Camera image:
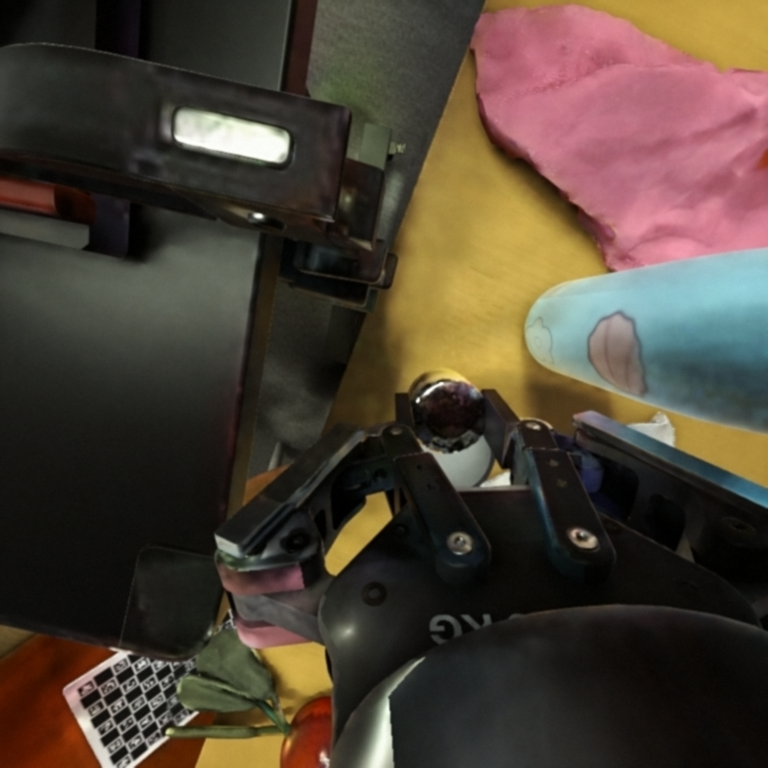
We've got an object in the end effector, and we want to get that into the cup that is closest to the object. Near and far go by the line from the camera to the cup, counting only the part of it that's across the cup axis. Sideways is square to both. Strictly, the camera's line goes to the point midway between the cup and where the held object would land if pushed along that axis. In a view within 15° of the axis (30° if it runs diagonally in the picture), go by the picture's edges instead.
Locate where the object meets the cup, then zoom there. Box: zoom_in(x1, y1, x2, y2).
zoom_in(290, 220, 600, 530)
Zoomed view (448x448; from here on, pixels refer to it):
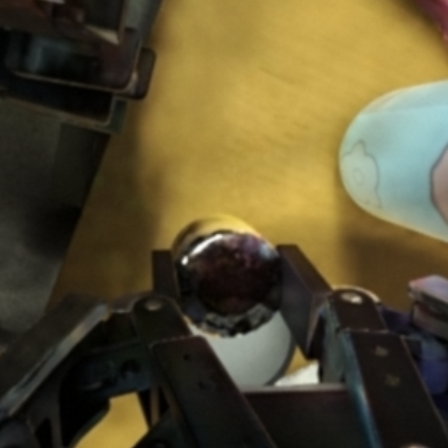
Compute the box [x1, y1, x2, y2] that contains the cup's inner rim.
[164, 279, 289, 394]
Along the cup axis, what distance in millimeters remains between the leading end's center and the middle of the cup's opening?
7.2 mm
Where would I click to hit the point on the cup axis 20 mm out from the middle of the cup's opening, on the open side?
(234, 360)
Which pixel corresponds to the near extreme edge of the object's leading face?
(198, 218)
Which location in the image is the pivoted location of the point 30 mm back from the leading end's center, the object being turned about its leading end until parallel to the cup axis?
(228, 285)
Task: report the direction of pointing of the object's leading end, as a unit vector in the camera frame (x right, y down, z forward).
[0.03, -0.21, 0.98]
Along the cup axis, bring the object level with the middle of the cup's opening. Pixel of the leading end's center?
(214, 257)
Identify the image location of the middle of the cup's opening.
(226, 338)
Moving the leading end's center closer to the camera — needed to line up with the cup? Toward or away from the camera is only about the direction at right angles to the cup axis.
no
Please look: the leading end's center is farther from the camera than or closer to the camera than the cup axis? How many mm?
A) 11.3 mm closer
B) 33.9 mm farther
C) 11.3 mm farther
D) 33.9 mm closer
D
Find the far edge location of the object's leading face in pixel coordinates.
(234, 304)
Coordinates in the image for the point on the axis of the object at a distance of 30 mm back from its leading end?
(229, 286)
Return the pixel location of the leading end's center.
(216, 262)
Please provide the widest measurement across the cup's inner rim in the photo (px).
126 px
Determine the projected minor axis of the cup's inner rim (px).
116 px
